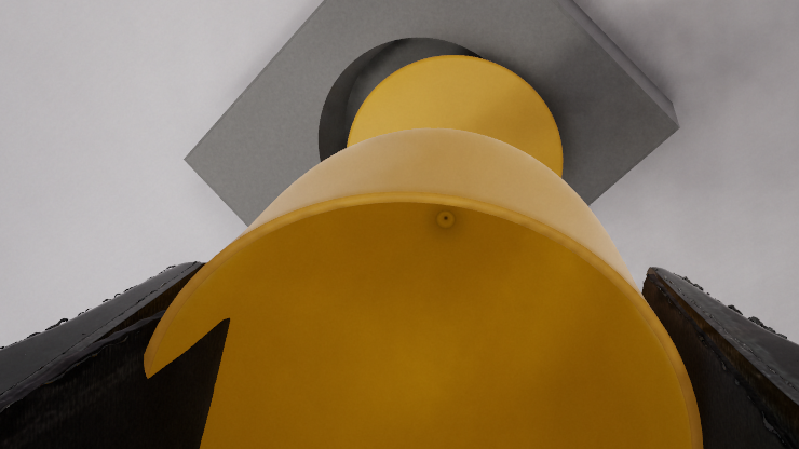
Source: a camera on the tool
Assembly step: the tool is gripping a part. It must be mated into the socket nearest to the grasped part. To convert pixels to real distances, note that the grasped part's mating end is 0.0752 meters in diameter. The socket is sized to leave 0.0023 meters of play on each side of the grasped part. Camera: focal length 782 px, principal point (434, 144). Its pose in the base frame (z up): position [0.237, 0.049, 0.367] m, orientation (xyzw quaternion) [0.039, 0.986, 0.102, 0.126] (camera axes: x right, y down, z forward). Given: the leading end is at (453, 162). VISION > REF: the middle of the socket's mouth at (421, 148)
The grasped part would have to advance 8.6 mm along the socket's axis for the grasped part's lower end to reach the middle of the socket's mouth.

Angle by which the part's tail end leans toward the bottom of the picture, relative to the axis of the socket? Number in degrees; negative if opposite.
1

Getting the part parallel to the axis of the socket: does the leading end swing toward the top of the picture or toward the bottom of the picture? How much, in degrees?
Down, 1 degree

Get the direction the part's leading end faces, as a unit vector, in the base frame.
[0.18, -0.04, -0.98]

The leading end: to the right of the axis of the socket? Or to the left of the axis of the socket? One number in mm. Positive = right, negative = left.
13.9

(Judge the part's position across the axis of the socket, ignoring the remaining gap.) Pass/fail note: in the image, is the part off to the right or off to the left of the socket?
Off to the right

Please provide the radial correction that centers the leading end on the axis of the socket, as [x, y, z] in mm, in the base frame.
[13.5, -3.9, 0.0]

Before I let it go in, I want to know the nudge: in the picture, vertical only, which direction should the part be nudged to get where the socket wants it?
Up

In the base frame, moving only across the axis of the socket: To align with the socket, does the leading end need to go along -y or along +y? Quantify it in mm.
-y, 3.9 mm

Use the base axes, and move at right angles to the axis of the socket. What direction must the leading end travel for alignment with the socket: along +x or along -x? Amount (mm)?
+x, 13.5 mm

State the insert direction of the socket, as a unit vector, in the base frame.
[0.00, 0.00, -1.00]

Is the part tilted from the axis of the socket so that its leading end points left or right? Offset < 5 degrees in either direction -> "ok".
Left

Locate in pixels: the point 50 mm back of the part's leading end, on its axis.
(447, 208)

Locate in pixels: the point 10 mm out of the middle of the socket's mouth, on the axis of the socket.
(414, 154)

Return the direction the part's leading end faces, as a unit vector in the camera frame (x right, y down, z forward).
[0.06, -0.24, 0.97]

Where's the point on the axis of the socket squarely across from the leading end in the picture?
(415, 153)

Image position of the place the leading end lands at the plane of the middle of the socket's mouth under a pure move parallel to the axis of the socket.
(458, 156)

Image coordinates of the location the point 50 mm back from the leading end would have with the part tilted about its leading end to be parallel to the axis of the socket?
(416, 203)
